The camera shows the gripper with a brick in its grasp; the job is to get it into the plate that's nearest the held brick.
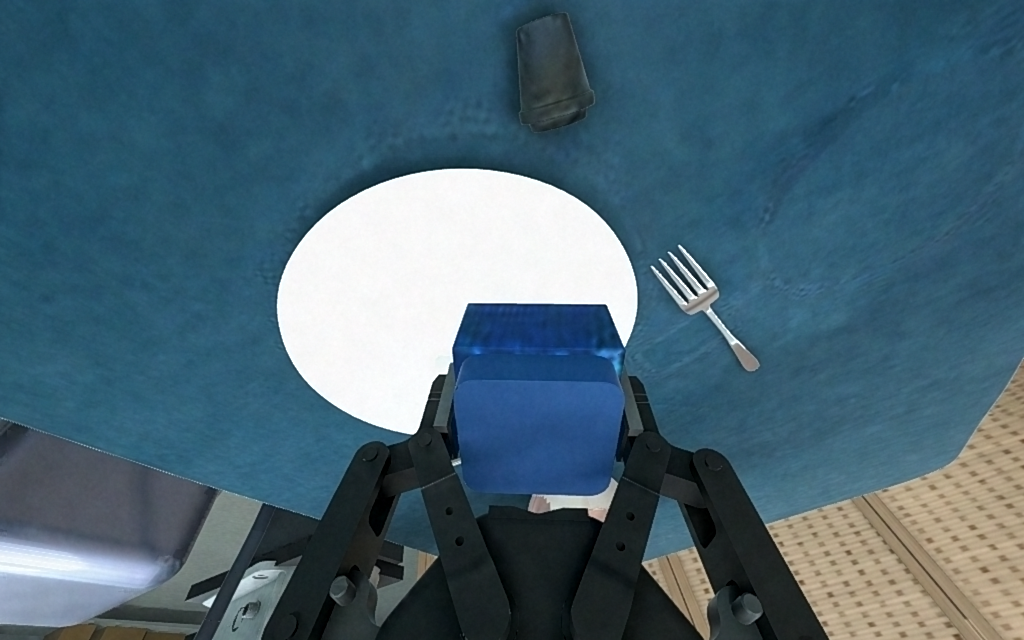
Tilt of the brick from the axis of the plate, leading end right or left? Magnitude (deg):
9.1° right

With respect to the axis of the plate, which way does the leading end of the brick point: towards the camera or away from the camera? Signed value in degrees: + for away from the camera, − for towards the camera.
13.0

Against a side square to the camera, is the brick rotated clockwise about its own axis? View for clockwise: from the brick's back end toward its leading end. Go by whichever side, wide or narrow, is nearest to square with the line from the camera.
Yes

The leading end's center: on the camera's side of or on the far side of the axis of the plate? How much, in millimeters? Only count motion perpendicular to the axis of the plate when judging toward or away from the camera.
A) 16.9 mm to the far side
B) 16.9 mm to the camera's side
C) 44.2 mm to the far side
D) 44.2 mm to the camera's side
B

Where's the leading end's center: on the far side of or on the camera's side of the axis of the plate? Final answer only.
Camera's side

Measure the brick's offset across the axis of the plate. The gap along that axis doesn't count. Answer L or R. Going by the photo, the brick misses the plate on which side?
R

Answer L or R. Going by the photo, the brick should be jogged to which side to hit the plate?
L

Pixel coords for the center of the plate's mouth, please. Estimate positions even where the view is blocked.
[469, 343]

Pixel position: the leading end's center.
[535, 360]

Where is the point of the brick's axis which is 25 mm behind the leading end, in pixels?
[535, 393]

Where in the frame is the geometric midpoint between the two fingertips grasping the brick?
[535, 376]

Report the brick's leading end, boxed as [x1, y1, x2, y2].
[466, 302, 607, 410]

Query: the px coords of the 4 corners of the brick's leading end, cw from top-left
[466, 302], [607, 303], [594, 410], [475, 408]

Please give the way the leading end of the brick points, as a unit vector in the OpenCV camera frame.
[0.05, -0.48, 0.87]

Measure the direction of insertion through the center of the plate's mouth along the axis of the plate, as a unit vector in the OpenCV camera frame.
[-0.13, -0.65, 0.75]

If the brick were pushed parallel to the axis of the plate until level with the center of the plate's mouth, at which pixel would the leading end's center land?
[524, 314]
